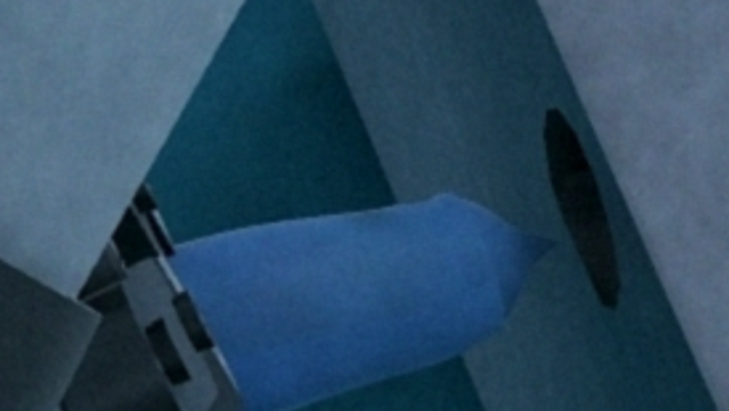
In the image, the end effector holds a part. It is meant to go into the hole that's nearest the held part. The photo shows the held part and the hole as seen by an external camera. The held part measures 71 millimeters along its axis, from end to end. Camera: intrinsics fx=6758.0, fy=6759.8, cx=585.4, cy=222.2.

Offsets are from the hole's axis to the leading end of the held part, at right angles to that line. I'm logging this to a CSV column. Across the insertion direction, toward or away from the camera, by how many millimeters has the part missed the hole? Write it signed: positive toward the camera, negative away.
-2.0
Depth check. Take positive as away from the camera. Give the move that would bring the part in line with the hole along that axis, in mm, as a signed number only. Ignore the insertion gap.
-2.0
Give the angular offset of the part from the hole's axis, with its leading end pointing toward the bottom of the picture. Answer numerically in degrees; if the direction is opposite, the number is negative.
+2
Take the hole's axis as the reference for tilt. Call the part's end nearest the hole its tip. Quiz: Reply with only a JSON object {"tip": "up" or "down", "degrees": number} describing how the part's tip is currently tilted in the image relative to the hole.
{"tip": "down", "degrees": 2}
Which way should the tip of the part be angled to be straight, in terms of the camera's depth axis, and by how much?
Toward the camera, 2°
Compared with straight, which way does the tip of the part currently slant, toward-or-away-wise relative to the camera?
Away from the camera
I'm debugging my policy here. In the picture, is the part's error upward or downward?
Downward
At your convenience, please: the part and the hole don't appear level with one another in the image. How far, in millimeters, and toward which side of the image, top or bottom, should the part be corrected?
Toward the top, 2.1 mm
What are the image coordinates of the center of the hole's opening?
(581, 210)
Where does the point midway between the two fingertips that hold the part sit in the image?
(73, 340)
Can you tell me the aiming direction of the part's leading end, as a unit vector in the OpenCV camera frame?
[0.93, -0.25, 0.25]
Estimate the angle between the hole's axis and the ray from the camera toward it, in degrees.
78
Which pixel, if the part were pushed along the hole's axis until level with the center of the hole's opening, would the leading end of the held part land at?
(584, 233)
